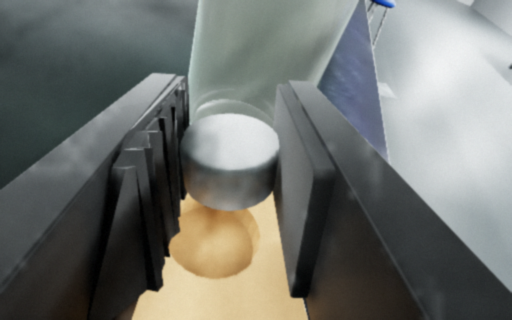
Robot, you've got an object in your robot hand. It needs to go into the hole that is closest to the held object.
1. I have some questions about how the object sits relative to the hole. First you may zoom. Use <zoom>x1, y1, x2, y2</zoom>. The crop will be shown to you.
<zoom>90, 80, 330, 320</zoom>
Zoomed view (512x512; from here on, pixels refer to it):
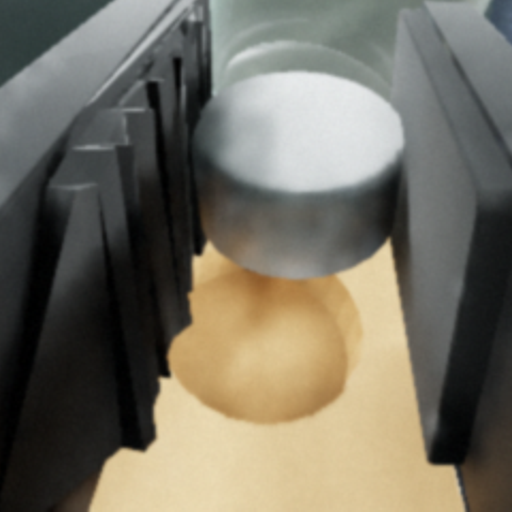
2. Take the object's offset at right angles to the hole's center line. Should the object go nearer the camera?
Yes
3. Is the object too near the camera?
No
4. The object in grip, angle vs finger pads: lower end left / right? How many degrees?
0°
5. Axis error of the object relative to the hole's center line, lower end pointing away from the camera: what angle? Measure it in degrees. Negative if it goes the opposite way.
-4
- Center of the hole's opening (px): (266, 322)
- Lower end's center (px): (298, 211)
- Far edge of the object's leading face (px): (319, 155)
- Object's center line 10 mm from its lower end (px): (300, 149)
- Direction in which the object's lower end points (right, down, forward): [-0.07, 0.78, 0.62]
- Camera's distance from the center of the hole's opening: 9.4 cm
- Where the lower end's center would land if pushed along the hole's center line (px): (268, 298)
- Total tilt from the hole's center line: 14°
